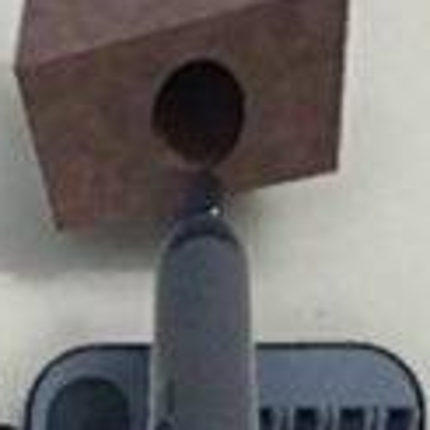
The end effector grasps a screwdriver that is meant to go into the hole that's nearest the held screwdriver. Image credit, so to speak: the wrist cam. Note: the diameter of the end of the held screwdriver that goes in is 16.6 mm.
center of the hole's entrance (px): [197, 119]
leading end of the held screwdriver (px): [201, 192]
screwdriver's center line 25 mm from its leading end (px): [201, 289]
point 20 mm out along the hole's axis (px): [196, 190]
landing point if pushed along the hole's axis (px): [202, 129]
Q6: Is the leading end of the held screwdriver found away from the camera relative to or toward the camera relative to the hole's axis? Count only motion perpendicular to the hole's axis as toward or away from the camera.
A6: away
